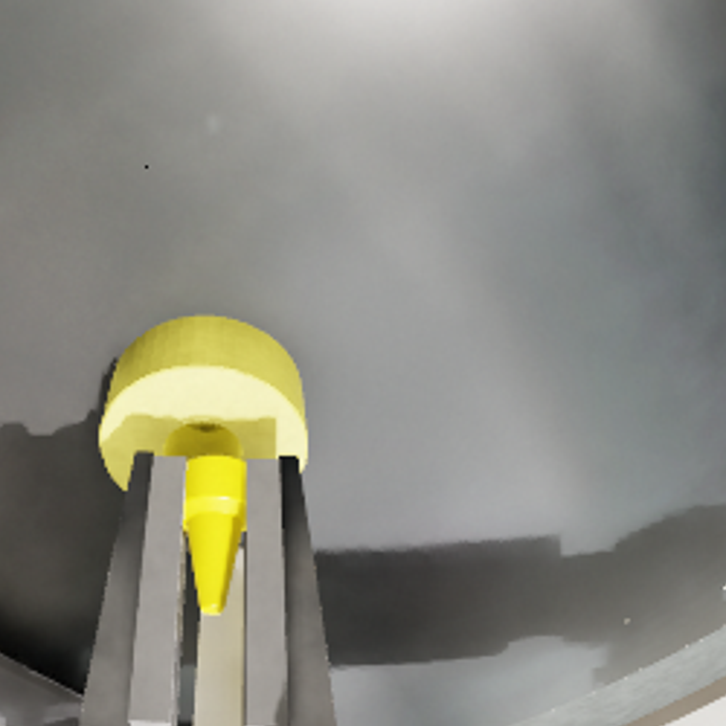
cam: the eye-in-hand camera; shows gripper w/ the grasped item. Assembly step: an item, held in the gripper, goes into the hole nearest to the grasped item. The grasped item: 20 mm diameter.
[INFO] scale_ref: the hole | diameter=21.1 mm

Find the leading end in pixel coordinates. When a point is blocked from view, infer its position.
[216, 475]
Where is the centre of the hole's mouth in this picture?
[202, 452]
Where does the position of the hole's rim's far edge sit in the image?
[201, 480]
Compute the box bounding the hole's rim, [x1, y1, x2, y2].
[163, 422, 242, 480]
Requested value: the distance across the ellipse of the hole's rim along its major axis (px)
79
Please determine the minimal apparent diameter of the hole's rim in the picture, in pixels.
58
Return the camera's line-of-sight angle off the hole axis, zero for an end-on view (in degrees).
43
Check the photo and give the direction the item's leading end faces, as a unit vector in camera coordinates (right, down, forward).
[0.02, -0.80, 0.60]
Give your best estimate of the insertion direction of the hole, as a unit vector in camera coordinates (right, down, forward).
[0.02, -0.63, 0.78]
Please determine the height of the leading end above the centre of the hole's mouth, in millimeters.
16.6
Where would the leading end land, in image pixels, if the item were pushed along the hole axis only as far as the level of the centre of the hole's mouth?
[218, 430]
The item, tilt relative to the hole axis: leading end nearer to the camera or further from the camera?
nearer
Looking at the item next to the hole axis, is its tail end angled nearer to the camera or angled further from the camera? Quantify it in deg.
14 deg further
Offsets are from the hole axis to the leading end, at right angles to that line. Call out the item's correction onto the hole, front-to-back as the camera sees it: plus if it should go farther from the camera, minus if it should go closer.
+8.1 mm
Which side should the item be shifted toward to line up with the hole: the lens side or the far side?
the far side
